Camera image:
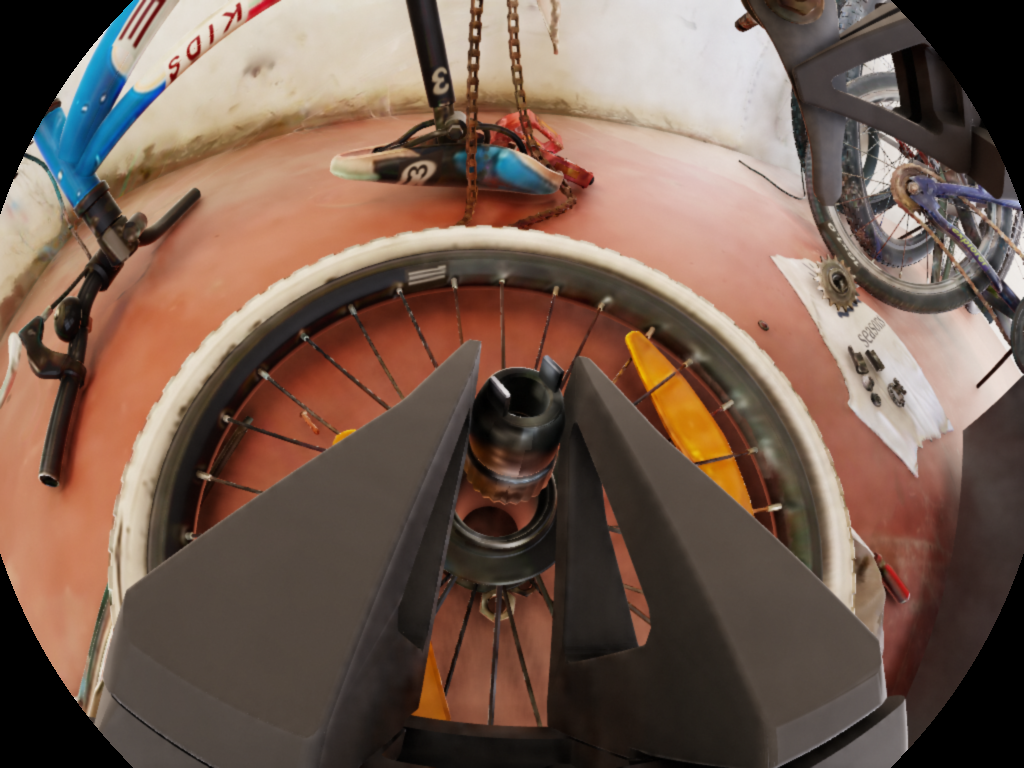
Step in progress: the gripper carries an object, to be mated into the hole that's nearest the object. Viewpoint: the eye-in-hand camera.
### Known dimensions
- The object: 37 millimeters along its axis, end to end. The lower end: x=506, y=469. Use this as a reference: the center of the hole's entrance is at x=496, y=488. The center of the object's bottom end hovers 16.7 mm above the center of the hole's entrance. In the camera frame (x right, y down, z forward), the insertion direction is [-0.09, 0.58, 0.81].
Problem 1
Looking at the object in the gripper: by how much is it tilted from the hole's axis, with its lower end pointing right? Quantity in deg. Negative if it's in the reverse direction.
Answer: -1

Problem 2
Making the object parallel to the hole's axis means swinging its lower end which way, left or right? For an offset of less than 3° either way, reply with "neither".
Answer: neither

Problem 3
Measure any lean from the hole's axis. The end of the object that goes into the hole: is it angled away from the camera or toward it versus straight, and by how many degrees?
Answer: Toward the camera, 8°

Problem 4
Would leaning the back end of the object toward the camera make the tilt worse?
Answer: No

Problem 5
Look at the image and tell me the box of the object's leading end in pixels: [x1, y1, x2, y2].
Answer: [464, 436, 547, 507]

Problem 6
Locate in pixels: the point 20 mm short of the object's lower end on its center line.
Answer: x=516, y=425

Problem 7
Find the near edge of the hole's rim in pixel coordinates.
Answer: x=486, y=540

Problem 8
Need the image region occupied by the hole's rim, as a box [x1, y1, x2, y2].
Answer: [442, 440, 550, 541]

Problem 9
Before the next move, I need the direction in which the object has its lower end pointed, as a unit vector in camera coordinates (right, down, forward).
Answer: [-0.13, 0.69, 0.72]

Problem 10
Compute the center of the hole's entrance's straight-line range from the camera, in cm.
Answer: 11.8 cm

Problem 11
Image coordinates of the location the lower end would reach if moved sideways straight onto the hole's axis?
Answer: x=500, y=468

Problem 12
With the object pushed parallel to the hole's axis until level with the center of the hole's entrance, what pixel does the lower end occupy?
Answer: x=502, y=489

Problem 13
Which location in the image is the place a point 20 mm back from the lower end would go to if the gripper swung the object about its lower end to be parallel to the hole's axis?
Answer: x=513, y=435
